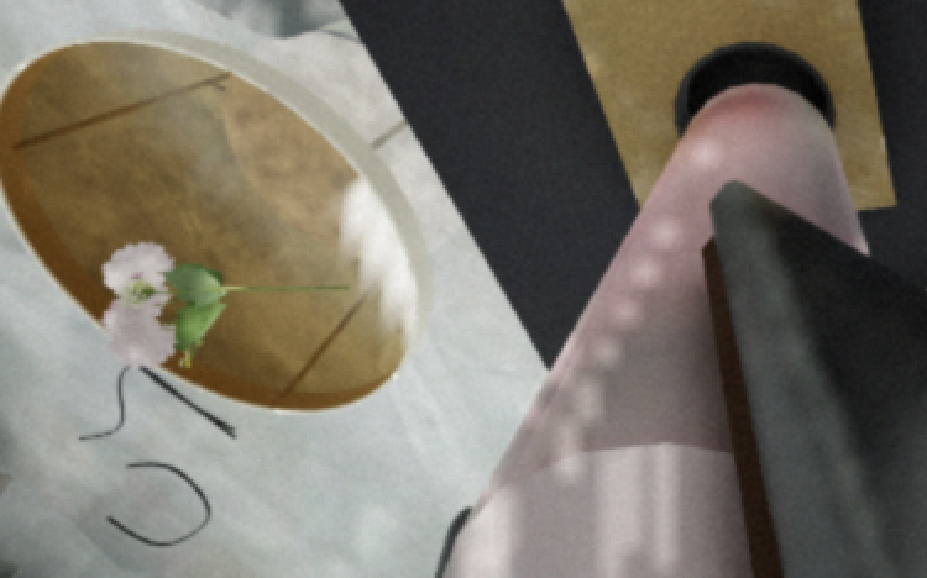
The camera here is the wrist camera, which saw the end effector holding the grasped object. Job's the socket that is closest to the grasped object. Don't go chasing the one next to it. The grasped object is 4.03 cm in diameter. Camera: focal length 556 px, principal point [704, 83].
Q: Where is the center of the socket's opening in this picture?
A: [752, 118]
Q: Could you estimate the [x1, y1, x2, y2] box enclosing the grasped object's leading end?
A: [684, 84, 836, 228]
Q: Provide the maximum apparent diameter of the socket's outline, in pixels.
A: 149 px
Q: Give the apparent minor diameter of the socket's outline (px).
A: 133 px
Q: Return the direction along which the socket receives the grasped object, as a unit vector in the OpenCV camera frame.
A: [0.15, -0.38, 0.91]
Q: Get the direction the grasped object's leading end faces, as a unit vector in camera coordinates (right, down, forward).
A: [0.13, -0.20, 0.97]
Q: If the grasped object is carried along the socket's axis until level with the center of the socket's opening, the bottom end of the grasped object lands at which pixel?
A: [760, 141]
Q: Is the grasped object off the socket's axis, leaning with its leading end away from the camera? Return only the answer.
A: Yes
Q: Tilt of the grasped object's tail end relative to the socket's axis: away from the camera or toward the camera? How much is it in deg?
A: Toward, 11°
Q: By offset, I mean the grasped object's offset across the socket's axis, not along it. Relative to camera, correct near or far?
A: Near
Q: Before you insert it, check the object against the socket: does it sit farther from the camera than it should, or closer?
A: Farther
